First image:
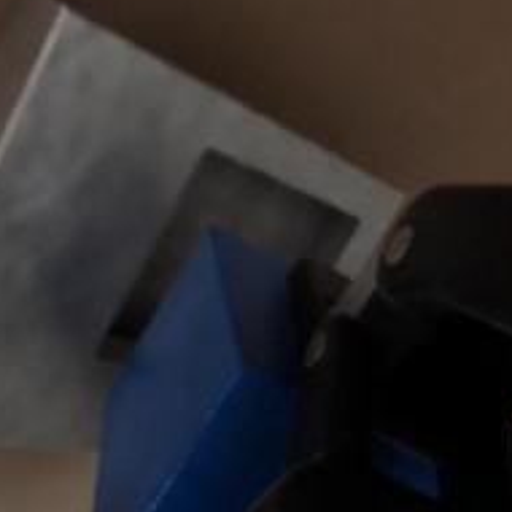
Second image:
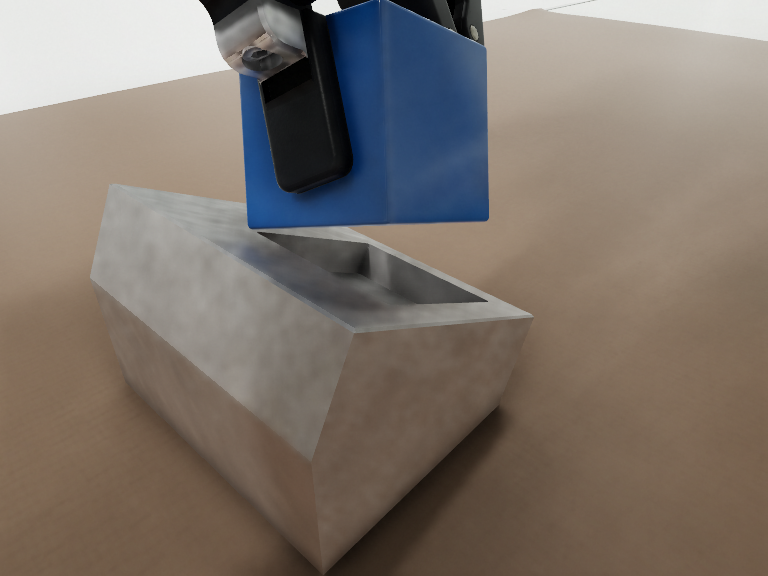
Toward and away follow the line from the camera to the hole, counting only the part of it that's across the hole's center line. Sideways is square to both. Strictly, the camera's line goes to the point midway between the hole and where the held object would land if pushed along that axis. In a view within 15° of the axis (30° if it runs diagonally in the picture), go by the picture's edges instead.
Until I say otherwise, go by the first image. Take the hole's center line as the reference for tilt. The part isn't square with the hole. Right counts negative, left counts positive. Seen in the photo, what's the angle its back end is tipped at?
14°

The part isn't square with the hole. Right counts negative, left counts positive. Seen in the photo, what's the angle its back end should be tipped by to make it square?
-14°

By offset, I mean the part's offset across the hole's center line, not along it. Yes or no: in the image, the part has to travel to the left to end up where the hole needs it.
No

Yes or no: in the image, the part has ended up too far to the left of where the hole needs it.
Yes

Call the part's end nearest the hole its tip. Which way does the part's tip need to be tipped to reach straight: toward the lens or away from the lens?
Toward the lens, by 17°.

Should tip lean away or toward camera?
toward

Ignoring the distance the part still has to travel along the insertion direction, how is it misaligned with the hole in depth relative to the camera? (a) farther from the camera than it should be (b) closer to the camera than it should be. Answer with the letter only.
a

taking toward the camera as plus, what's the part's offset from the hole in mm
-6.3 mm
